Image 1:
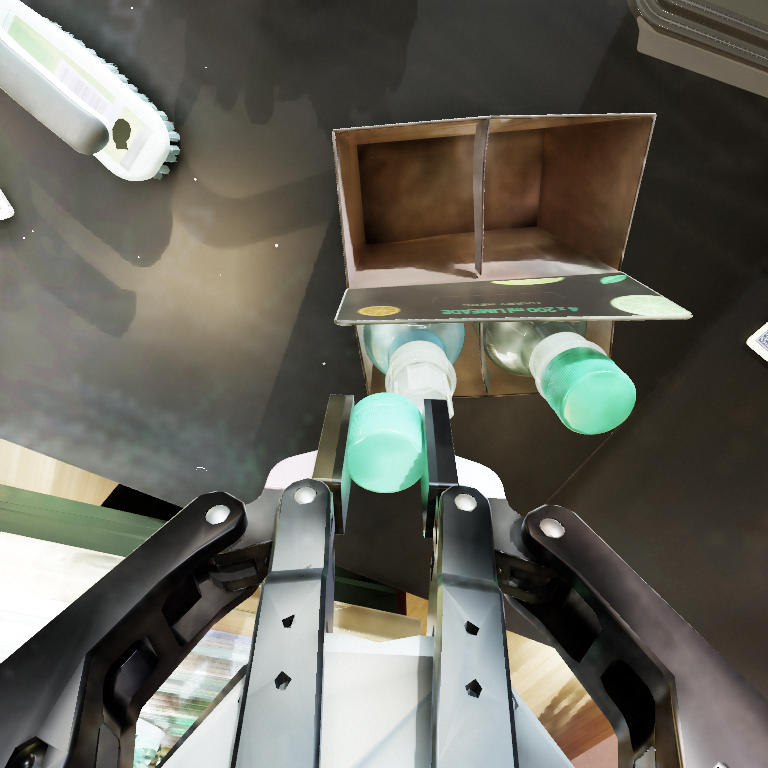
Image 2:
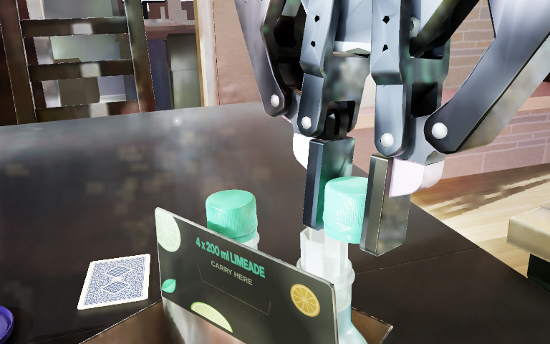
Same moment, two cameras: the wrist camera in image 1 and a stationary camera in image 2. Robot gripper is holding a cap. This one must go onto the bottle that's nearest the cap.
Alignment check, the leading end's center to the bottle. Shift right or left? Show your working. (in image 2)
Leading end at (353, 230), bottle at (324, 233)
Gap along the axis ≈ 4.6 mm
Pushed straight on, it lands at (353, 240)
Its miss has a component of 29.3 px right
Scale that way ≈ 2.41 px/mm
Offset = 29.3 / 2.41 = 12.2 mm
=> left

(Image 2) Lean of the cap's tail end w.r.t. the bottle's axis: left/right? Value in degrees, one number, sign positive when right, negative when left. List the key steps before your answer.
Leading end at (353, 230)
10 mm back along its center line: (355, 207)
If it were straight, that would be at (354, 208)
The difference has a component of 1.1 px right
At about 2.52 px/mm, that's 1.1 / 2.52 = 0.4 mm
Its tail end leans asin(0.4 / 10) = 2° that way, so its leading end points left
=> 2

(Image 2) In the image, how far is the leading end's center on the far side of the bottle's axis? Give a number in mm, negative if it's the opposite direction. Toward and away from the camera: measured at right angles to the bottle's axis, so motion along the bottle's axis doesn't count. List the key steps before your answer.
Image 2: leading end at (353, 230), bottle at (324, 233)
Image 1: leading end at (385, 423), bottle at (424, 409)
Let g be the gap along the axis, d the offset away from image 2's camera, and s the offset to the right in image 2
s ≈ 12.2 mm
In image 2 it looks 1.4 mm out along the axis: 0.89 g + 0.46 d - 0.02 s = 1.4
In image 1 it looks 2.9 mm out along the axis: 0.52 g + 0.77 d + 0.38 s = 2.9
Solving: g = 4.6 mm, d = -5.4 mm
=> -5.4

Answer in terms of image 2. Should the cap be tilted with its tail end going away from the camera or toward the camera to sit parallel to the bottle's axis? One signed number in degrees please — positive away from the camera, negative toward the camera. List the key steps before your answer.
Leading end at (353, 230)
10 mm back along its center line: (355, 207)
If it were straight, that would be at (354, 208)
The difference has a component of 0.5 px away from the camera
At about 1.02 px/mm, that's 0.5 / 1.02 = 0.5 mm
Its tail end leans asin(0.5 / 10) = 3° that way, so its leading end points toward the camera
=> -3
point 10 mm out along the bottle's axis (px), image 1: (427, 425)
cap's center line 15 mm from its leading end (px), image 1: (385, 453)
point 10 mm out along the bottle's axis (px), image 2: (324, 212)
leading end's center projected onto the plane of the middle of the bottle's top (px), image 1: (385, 416)
